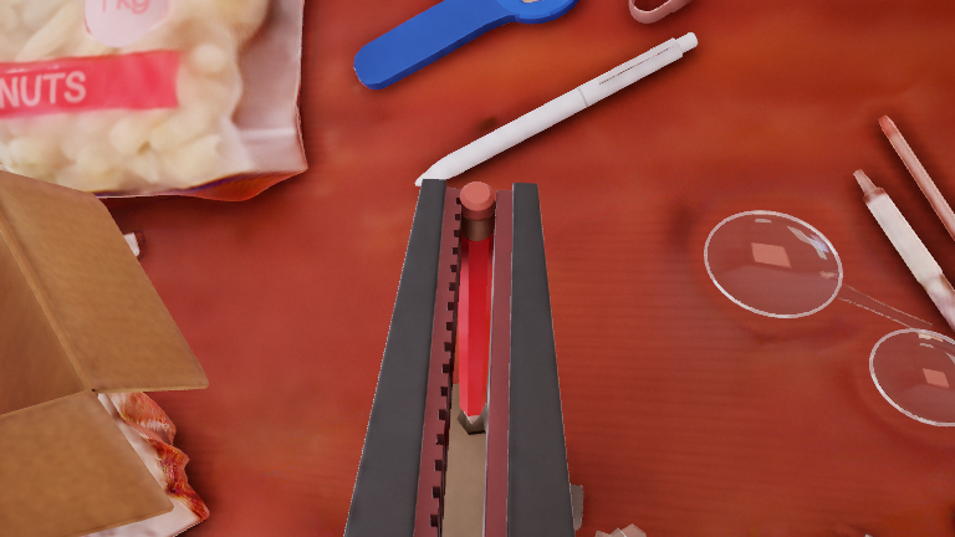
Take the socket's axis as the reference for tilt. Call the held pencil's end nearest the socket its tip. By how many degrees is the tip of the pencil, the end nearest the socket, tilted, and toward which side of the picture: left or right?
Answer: 2° to the left
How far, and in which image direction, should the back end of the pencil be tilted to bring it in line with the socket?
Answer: 2° to the left
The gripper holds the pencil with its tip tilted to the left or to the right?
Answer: The tip is tilted to the left.
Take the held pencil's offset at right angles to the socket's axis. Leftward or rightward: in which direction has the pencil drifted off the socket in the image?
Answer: Leftward
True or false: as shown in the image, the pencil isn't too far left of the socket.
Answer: False
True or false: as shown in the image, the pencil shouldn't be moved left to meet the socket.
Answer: True
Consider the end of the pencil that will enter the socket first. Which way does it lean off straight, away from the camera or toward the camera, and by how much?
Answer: Toward the camera, 3°
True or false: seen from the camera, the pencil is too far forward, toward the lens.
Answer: True
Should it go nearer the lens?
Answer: No
